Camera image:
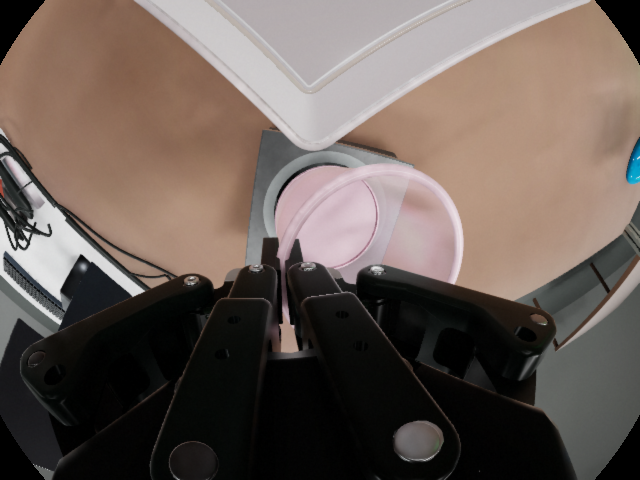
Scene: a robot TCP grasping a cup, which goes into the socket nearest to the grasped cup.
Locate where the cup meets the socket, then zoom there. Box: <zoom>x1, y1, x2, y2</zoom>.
<zoom>210, 140, 420, 350</zoom>
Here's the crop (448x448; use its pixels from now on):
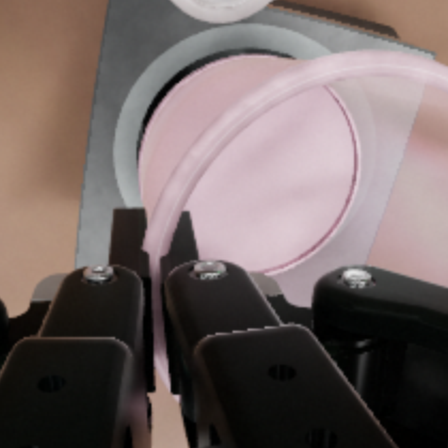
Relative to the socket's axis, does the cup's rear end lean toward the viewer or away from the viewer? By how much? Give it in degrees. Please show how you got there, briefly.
Leading end at [252, 169]
50 mm back along its center line: [298, 212]
If it were straight, that would be at [271, 234]
The difference has a component of 12.7 px toward the viewer
At about 3.22 px/mm, that's 12.7 / 3.22 = 3.9 mm
Its rear end leans asin(3.9 / 50) = 4° that way, so its leading end points away from the viewer
=> Toward, 4 deg
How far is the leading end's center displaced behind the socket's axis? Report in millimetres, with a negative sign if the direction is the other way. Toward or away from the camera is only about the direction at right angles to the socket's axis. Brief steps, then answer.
Leading end at [252, 169], socket at [247, 159]
Gap along the axis ≈ 10.6 mm
Pushed straight in, it lands at [250, 159]
Its miss has a component of 1.1 px away from the viewer
Scale that way ≈ 2.48 px/mm
Offset = 1.1 / 2.48 = 0.4 mm
=> 0.4
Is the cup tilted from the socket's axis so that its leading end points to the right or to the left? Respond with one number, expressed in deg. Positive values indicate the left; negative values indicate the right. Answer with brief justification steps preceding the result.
Leading end at [252, 169]
50 mm back along its center line: [298, 212]
If it were straight, that would be at [271, 234]
The difference has a component of 32.1 px to the right
At about 3.64 px/mm, that's 32.1 / 3.64 = 8.8 mm
Its rear end leans asin(8.8 / 50) = 10° that way, so its leading end points to the left
=> 10
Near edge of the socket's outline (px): [217, 52]
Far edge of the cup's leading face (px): [281, 267]
